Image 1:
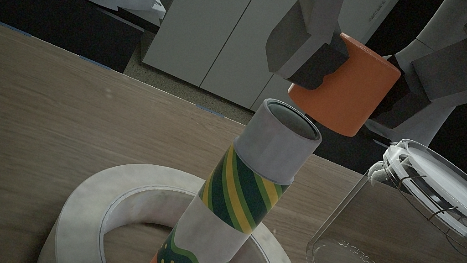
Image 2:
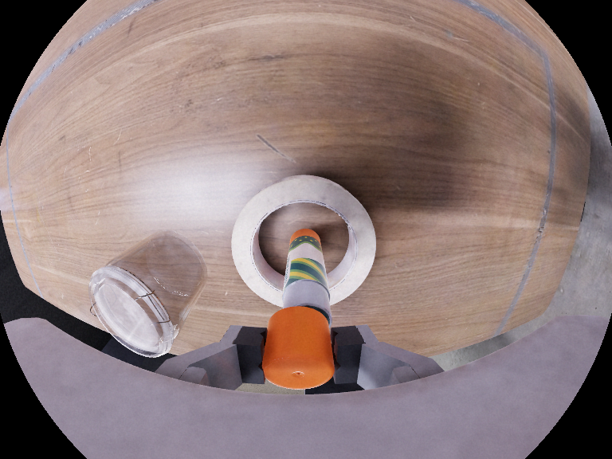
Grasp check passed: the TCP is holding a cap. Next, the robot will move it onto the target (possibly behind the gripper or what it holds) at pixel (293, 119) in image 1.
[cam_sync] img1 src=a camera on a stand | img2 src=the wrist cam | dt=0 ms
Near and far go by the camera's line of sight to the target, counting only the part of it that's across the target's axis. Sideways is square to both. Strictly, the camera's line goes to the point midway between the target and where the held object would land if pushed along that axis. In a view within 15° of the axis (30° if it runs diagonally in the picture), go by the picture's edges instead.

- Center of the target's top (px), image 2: (306, 322)
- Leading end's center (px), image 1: (321, 111)
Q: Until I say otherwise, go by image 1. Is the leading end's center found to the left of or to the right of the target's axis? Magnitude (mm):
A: 5.9 mm right
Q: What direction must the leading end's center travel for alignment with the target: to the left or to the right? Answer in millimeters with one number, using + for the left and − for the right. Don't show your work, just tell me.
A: +5.9
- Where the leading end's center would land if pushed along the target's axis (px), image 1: (306, 130)
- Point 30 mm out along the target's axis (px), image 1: (347, 46)
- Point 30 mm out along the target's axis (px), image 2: (307, 375)
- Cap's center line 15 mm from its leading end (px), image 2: (298, 355)
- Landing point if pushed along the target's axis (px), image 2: (298, 315)
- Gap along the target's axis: 8.2 mm
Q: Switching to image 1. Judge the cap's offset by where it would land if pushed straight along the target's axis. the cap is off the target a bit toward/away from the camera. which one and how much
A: toward, 1.5 mm
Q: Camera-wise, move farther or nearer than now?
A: Farther
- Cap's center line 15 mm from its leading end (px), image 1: (348, 74)
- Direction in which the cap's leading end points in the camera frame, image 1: [-0.50, 0.78, 0.38]
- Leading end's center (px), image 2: (298, 328)
